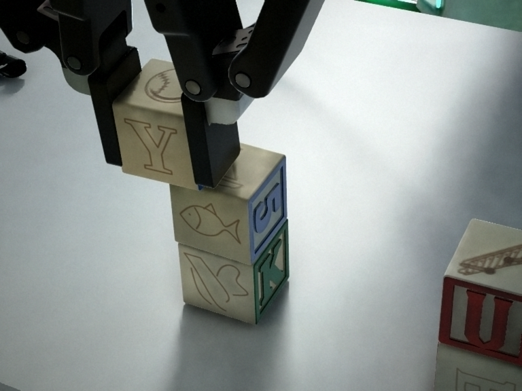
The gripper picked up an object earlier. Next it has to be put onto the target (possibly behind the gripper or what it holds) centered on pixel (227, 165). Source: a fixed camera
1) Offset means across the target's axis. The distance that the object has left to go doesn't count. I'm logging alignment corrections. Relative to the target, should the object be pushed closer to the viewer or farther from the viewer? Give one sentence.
It should be pushed closer to the viewer.
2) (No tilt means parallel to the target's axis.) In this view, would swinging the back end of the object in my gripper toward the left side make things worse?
Yes
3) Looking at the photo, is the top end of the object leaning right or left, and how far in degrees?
Left, 3.2°
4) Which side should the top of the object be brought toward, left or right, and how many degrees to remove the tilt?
Right, 3.2°
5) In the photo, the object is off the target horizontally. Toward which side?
The left side
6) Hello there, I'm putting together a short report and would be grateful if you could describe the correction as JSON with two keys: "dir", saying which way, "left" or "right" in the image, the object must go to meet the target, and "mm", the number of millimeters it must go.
{"dir": "right", "mm": 15.9}
